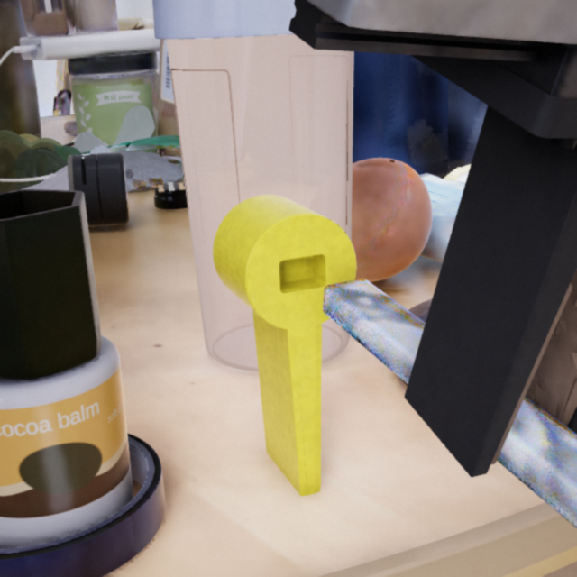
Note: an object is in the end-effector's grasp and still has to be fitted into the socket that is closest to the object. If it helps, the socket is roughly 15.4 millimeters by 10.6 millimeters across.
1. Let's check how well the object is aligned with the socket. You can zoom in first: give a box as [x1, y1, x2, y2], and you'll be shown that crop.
[220, 170, 430, 380]
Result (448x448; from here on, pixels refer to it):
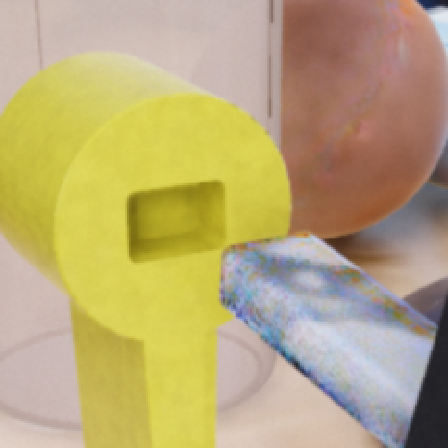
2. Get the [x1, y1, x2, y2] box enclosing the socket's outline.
[125, 178, 226, 264]
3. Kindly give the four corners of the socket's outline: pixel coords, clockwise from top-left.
(125, 193), (224, 178), (226, 248), (128, 264)
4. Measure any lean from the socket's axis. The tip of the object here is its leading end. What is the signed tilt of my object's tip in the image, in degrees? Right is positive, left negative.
-6°
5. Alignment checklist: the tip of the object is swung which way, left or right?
left
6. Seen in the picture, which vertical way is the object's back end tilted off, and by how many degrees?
Down, 8°
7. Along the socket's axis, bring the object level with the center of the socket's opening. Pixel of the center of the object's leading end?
(179, 211)
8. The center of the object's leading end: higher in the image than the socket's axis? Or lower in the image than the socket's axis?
Higher
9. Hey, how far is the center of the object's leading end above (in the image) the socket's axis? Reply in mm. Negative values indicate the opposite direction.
1
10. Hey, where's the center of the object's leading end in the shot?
(262, 265)
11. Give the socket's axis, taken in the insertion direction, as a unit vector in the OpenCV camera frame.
[-0.37, -0.28, 0.89]
